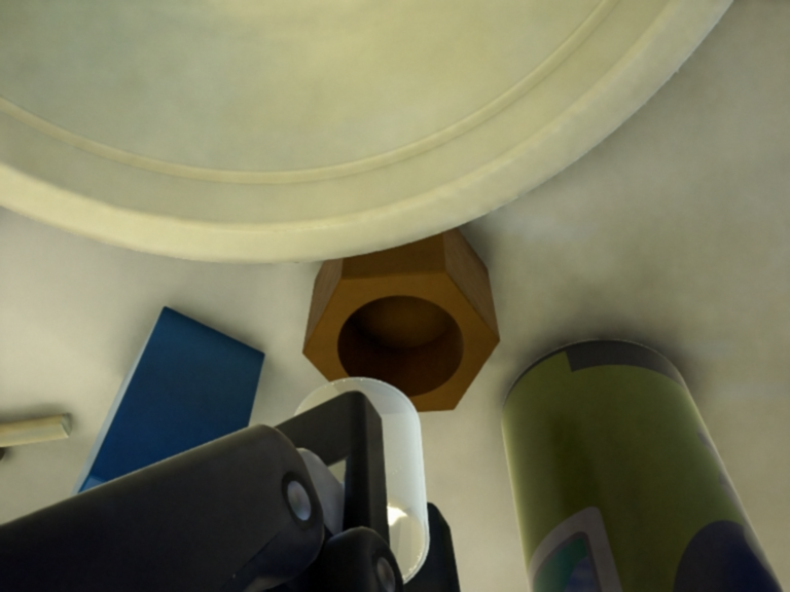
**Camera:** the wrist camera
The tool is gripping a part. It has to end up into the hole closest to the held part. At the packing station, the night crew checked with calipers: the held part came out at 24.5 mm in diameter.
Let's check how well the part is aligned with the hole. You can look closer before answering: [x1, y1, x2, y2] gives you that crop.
[150, 180, 510, 540]
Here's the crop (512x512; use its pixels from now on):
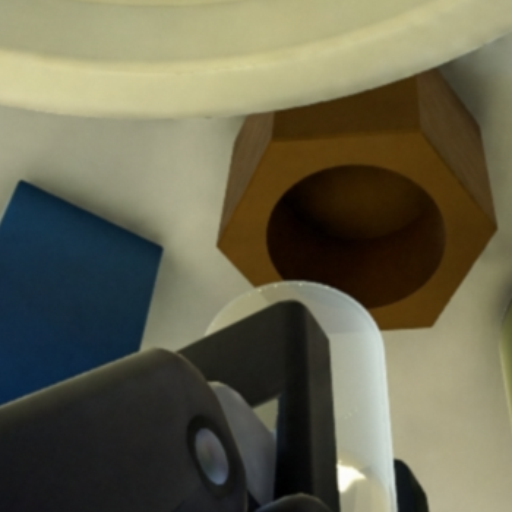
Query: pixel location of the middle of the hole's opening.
[356, 240]
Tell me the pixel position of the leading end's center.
[292, 359]
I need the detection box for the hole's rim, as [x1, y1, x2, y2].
[266, 164, 446, 309]
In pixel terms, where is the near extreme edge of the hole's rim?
[360, 164]
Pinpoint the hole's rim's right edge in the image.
[445, 243]
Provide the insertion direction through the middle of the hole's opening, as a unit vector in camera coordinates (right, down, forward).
[0.01, -0.54, 0.84]
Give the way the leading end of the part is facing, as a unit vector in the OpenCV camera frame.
[-0.07, -0.42, 0.91]
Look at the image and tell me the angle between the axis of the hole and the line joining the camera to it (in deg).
36
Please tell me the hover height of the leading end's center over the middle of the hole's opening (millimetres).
27.0
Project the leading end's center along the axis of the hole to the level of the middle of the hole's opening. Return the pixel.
[301, 239]
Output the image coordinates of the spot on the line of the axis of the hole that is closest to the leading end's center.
[355, 360]
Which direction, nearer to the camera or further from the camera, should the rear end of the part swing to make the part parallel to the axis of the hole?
further
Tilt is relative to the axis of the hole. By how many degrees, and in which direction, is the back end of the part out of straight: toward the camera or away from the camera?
8°, toward the camera
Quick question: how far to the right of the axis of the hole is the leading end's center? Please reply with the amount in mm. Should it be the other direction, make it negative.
-8.4
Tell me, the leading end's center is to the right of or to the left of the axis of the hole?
left
